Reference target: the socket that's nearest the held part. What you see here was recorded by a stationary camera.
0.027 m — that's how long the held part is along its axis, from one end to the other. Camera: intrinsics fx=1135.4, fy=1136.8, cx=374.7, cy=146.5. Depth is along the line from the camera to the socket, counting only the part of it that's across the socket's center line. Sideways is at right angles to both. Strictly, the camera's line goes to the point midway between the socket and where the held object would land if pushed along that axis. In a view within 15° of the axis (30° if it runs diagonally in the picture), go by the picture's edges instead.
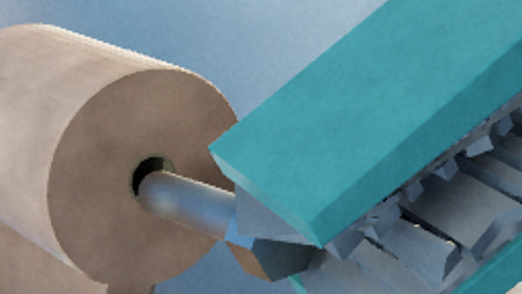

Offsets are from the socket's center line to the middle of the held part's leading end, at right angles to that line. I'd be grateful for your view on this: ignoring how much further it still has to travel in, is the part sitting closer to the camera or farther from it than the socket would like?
closer
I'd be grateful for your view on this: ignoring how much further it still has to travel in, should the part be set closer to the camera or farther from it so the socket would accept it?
farther
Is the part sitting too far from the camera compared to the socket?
No
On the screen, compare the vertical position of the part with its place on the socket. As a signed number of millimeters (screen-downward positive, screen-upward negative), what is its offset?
+1.3 mm
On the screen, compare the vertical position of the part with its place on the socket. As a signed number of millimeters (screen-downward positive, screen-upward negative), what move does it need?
-1.3 mm
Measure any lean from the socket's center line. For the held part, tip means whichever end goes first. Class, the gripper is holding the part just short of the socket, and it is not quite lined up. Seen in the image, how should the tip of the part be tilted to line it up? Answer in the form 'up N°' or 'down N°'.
up 4.4°
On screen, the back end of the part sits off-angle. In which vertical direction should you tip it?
Down
